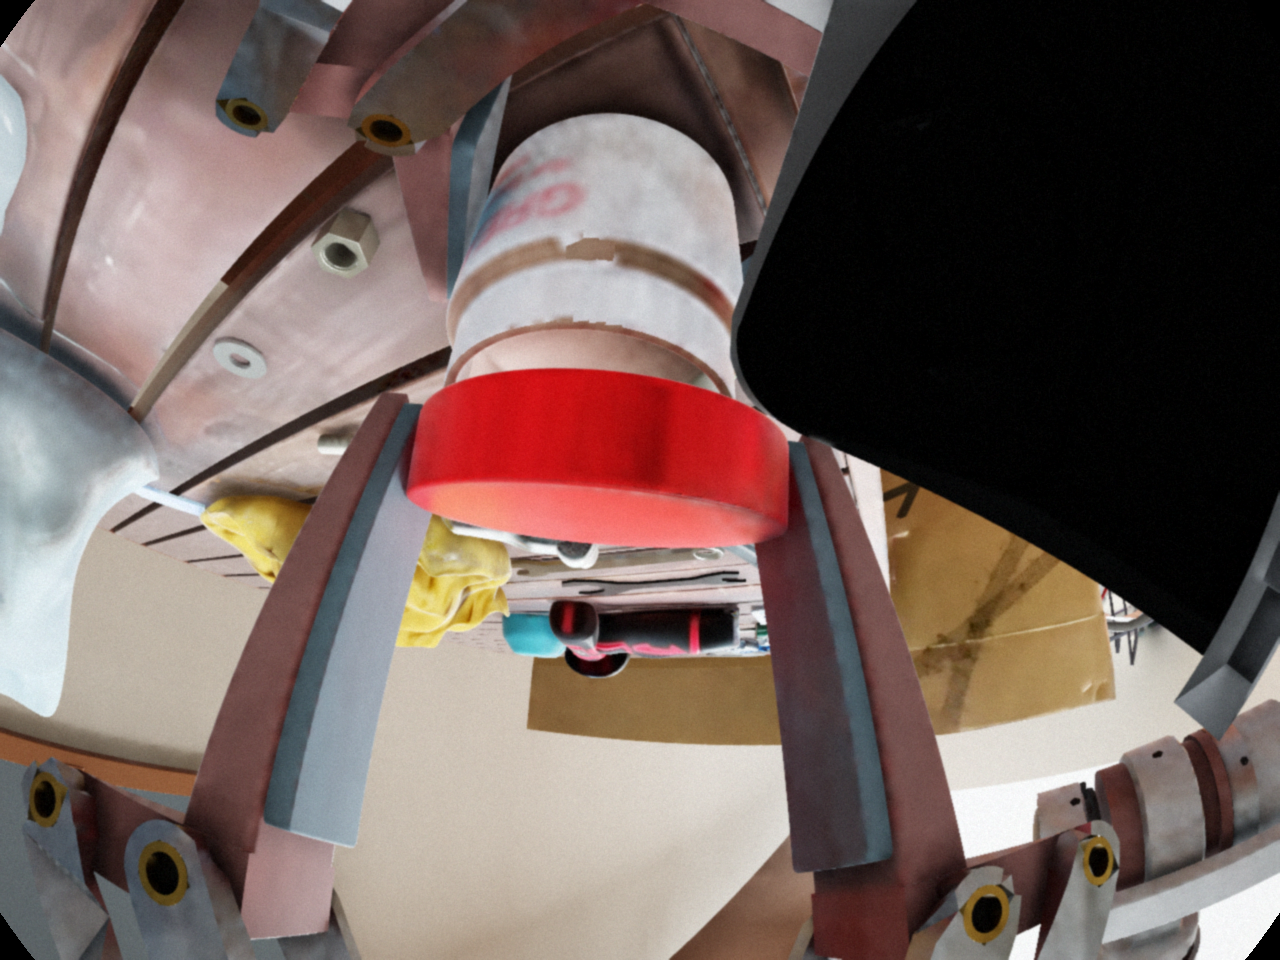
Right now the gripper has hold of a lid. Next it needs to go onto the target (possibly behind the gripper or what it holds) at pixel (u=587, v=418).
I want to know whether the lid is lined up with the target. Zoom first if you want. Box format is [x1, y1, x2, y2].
[310, 70, 950, 710]
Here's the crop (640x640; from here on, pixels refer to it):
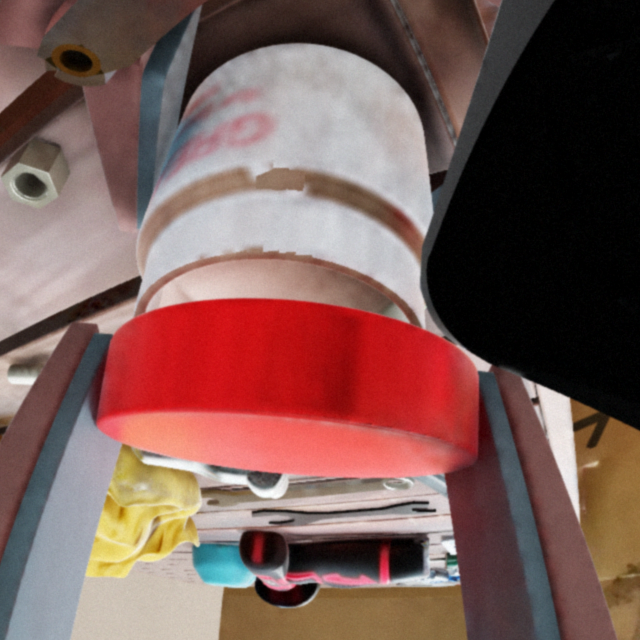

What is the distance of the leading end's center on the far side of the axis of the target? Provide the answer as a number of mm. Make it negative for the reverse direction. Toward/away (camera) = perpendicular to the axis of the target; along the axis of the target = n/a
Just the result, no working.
-7.4

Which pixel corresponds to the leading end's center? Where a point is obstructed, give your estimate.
(293,374)

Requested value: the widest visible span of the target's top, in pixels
294

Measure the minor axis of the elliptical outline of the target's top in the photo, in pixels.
154

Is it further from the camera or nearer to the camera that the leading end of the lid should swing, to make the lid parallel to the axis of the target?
Further

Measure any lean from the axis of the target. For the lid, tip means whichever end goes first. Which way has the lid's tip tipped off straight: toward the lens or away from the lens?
Toward the lens, by 11°.

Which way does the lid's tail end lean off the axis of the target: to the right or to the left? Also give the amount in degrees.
1° left

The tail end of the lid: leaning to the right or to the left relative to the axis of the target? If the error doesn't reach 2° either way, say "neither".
neither

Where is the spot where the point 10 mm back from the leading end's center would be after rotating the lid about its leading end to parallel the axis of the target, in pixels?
(288,435)

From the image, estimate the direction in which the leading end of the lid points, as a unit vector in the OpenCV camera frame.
[0.07, -0.97, 0.23]

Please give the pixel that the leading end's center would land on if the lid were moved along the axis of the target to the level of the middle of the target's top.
(296,327)

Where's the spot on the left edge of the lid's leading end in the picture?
(117,358)
